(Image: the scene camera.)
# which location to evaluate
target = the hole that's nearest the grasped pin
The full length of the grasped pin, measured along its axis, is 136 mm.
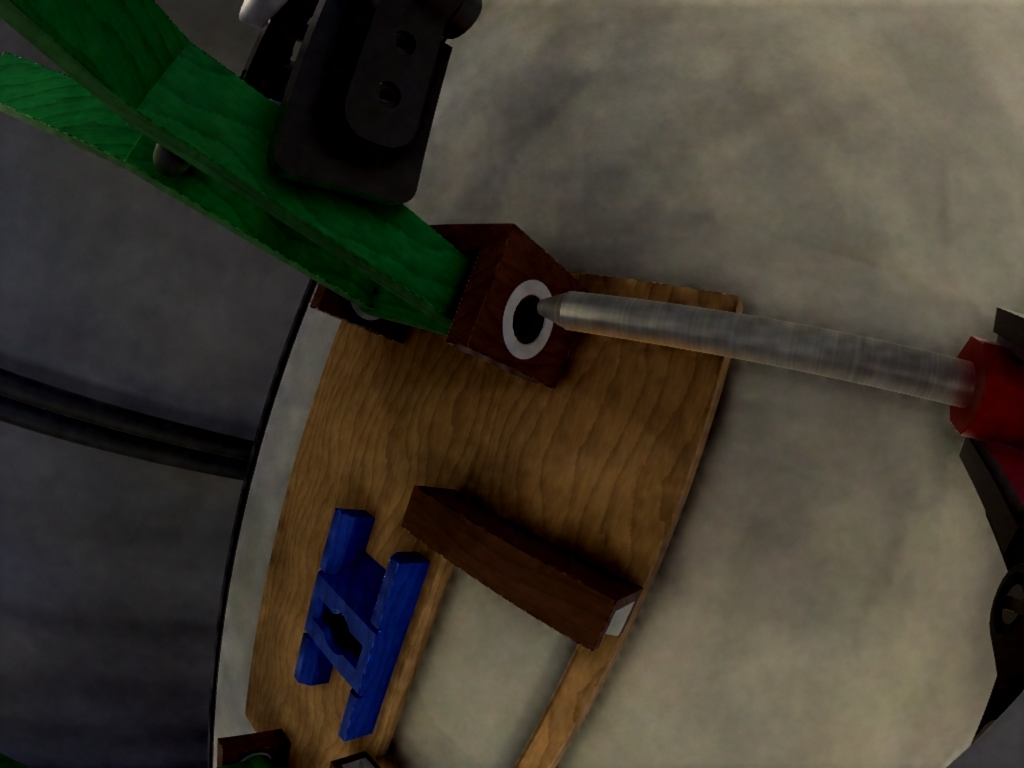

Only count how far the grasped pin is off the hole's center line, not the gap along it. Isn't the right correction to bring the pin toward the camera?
No
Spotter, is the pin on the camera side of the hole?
Yes
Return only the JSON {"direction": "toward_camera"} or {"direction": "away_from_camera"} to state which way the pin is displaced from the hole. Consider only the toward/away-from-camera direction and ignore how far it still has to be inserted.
{"direction": "toward_camera"}
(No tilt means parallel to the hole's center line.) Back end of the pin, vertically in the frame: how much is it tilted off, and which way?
2°, up
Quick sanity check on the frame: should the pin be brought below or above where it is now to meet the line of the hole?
Below
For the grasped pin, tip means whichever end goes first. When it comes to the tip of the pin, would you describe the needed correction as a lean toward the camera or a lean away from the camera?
Away
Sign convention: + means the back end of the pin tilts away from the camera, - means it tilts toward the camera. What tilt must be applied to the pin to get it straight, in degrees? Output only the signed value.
-6
